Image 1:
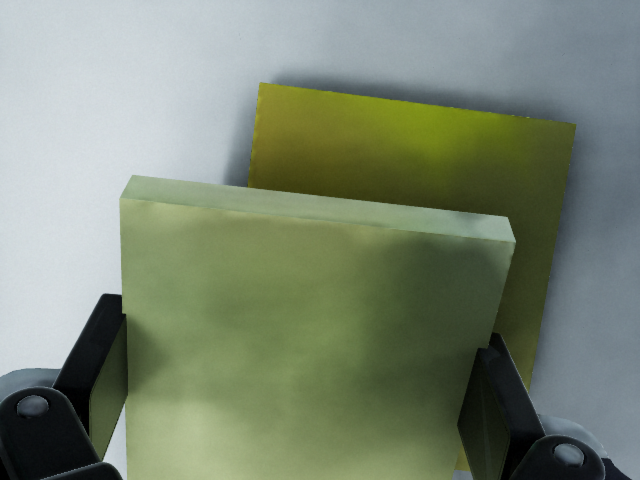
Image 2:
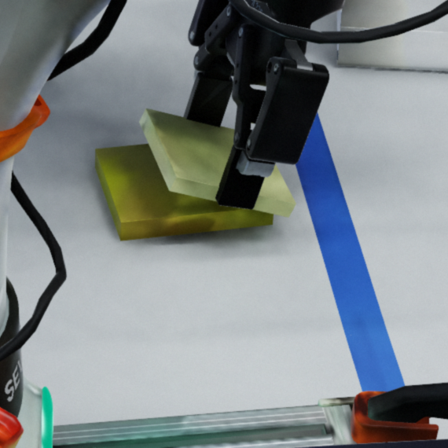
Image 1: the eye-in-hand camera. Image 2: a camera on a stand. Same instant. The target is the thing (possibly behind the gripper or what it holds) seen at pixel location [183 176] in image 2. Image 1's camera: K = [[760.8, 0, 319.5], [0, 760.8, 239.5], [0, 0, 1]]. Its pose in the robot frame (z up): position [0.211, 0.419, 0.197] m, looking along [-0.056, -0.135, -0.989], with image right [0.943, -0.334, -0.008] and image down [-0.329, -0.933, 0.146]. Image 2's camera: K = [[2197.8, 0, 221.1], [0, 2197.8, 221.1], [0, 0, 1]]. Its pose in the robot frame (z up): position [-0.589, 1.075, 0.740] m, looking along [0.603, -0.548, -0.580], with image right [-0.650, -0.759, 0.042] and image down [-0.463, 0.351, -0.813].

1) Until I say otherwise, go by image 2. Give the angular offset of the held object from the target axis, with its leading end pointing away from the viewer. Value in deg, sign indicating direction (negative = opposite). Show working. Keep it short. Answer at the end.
Leading end at (213, 169)
10 mm back along its center line: (219, 154)
If it were straight, that would be at (213, 154)
The difference has a component of 1.3 px away from the viewer
At about 0.97 px/mm, that's 1.3 / 0.97 = 1.3 mm
Its rear end leans asin(1.3 / 10) = 7° that way, so its leading end points toward the viewer
Answer: -7
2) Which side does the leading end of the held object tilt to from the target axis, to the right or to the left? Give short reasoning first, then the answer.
Leading end at (213, 169)
10 mm back along its center line: (219, 154)
If it were straight, that would be at (213, 154)
The difference has a component of 6.0 px to the right
At about 1.75 px/mm, that's 6.0 / 1.75 = 3.4 mm
Its rear end leans asin(3.4 / 10) = 20° that way, so its leading end points to the left
Answer: Left
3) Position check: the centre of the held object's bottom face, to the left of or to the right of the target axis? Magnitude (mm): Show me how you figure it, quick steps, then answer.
Leading end at (213, 169), target at (183, 176)
Gap along the axis ≈ 16.9 mm
Pushed straight on, it lands at (211, 193)
Its miss has a component of 29.3 px to the right
Scale that way ≈ 1.72 px/mm
Offset = 29.3 / 1.72 = 17.0 mm
Answer: 17.0 mm right
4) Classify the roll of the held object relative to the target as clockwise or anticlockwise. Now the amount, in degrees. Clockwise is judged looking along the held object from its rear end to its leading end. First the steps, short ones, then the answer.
Across its leading end, its midline runs from (153, 155) to (271, 183)
Matched to the target, that would run from (153, 155) to (271, 183)
So it's rolled about 0°
Answer: 0°
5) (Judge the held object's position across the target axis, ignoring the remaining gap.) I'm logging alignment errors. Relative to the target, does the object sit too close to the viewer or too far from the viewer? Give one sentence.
It sits too close to the viewer.
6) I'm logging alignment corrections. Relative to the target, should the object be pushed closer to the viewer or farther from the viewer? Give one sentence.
It should be pushed farther from the viewer.
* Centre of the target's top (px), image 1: (391, 287)
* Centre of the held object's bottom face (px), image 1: (303, 345)
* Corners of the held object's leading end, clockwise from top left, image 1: (131, 174), (512, 217), (439, 479), (133, 450)
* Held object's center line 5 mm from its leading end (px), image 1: (303, 359)
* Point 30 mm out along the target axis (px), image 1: (403, 317)
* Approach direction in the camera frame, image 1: [0.01, -0.15, 0.99]
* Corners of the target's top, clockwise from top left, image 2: (94, 148), (242, 133), (275, 206), (120, 222)
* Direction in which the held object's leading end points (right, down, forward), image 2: [-0.38, 0.82, 0.43]
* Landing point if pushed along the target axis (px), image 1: (305, 325)
